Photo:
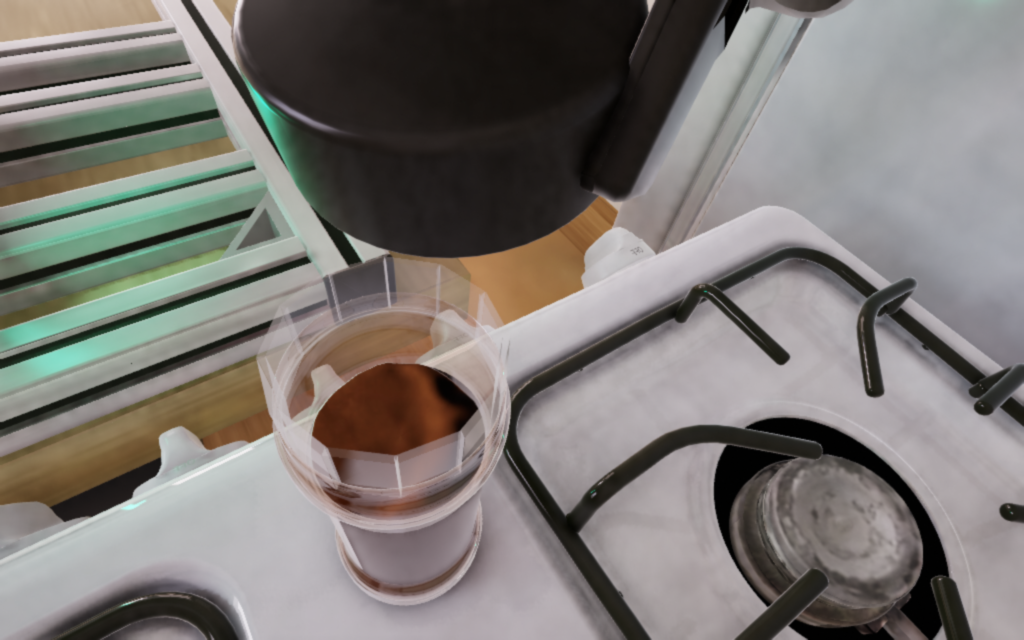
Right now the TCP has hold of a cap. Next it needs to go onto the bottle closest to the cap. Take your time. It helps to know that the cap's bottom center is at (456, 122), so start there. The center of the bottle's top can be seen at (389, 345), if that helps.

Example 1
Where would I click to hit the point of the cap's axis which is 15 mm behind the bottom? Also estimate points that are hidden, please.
(445, 25)

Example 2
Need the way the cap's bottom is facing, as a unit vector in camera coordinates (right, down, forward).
[0.00, 0.47, 0.88]

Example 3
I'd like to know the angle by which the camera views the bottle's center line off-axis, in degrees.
35°

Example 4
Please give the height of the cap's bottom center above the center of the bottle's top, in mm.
34 mm

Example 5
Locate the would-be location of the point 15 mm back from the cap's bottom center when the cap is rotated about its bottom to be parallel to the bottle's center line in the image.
(460, 15)

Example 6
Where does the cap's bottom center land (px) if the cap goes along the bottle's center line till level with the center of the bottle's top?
(450, 273)

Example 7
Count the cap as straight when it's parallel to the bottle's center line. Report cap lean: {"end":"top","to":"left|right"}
{"end":"top","to":"left"}

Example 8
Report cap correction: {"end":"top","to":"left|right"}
{"end":"top","to":"right"}

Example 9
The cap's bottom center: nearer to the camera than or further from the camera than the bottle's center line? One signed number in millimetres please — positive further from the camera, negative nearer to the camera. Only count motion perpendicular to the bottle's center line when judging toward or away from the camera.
+17

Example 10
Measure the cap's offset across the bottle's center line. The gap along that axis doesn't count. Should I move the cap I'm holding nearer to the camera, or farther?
I should move it nearer.

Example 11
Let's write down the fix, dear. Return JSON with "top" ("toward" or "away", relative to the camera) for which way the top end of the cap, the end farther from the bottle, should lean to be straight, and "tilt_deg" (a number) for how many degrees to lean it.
{"top": "away", "tilt_deg": 8}

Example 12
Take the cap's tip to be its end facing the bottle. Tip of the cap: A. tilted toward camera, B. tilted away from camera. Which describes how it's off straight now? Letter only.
B

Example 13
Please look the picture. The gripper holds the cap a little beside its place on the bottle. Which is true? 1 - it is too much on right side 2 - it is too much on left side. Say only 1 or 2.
1
